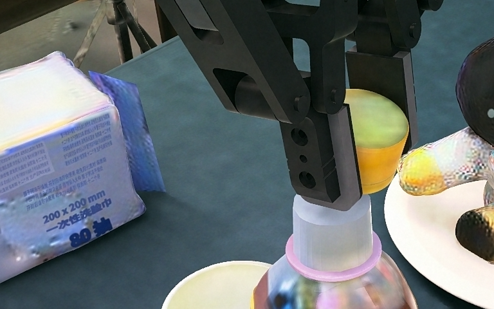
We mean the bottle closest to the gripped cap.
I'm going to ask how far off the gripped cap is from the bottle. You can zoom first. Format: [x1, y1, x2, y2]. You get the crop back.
[220, 20, 440, 240]
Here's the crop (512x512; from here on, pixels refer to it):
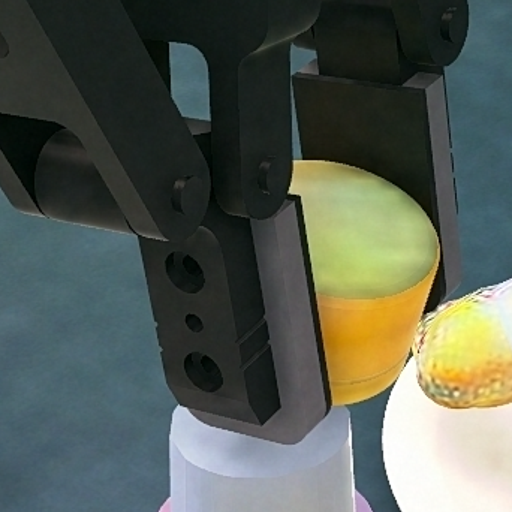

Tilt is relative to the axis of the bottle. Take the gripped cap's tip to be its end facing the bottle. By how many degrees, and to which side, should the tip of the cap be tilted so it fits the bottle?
14° to the right
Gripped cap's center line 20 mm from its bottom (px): (331, 230)
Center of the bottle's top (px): (260, 423)
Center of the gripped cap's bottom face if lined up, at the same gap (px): (257, 373)

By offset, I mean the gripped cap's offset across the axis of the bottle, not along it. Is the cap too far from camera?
Yes

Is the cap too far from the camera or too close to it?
Too far from the camera, by 11 mm.
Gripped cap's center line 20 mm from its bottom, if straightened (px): (296, 215)

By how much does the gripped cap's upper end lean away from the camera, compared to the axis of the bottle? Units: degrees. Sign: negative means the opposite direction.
-10

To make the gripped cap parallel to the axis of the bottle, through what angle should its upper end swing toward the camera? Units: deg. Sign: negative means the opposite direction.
-10
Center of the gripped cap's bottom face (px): (301, 330)
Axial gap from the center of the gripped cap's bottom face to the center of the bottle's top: 9 mm
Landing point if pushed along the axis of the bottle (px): (304, 380)
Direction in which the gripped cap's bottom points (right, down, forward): [-0.14, 0.73, 0.67]
